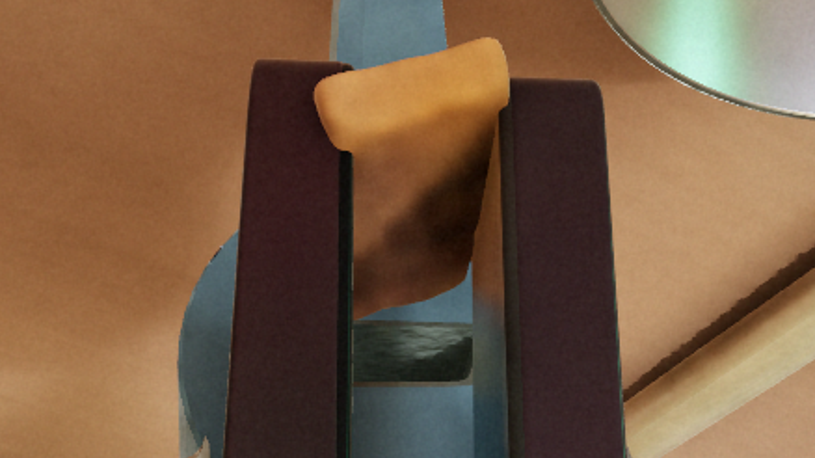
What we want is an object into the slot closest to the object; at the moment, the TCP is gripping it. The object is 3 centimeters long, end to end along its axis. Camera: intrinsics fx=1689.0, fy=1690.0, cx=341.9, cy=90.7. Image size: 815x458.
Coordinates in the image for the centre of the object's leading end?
[390, 292]
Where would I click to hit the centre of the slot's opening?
[401, 354]
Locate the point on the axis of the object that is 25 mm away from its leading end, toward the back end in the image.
[413, 117]
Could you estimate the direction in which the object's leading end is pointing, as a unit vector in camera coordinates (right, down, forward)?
[-0.04, 0.55, 0.83]
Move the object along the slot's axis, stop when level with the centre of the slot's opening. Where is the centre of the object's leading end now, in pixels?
[376, 375]
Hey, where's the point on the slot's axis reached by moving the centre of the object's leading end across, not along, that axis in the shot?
[417, 270]
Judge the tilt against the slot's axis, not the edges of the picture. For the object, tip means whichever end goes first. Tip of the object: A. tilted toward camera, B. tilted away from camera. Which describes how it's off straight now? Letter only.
B
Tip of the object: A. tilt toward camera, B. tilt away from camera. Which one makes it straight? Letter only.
A
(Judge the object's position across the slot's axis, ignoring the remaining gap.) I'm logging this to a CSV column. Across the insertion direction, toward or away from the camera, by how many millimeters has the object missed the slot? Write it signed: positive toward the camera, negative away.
2.4
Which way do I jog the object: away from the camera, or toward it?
away
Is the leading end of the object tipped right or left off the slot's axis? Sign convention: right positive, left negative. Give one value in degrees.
1
